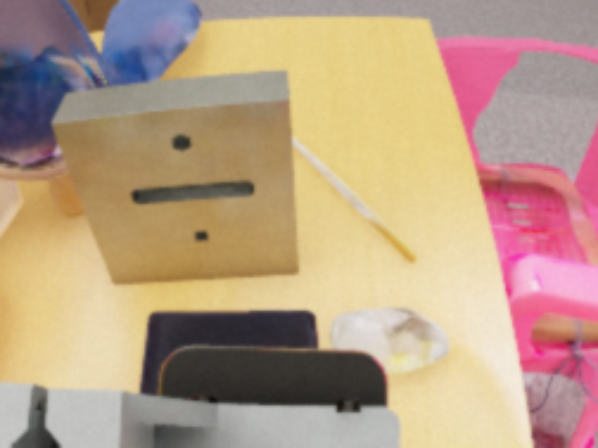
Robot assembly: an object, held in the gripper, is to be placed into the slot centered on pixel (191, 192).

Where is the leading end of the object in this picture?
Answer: (231, 314)
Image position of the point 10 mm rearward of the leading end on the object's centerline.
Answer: (231, 331)
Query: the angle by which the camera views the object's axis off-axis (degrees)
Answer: 52°
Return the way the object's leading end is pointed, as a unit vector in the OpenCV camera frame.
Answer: [-0.03, -0.77, 0.63]
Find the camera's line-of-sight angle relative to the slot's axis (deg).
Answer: 41°
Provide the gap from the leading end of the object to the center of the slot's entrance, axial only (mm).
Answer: 116 mm
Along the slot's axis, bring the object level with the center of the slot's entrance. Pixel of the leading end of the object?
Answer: (238, 158)
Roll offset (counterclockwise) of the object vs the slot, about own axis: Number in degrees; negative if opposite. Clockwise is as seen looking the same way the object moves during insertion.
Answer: -5
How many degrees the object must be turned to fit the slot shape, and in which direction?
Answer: 5° counterclockwise
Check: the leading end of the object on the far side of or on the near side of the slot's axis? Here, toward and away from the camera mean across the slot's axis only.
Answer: near side
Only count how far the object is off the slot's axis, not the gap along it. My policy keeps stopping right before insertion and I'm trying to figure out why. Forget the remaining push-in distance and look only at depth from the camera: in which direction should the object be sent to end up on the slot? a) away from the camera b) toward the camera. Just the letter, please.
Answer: a
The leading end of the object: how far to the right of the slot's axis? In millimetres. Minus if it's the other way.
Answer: 26
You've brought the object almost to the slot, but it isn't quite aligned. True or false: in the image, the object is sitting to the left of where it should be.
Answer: False
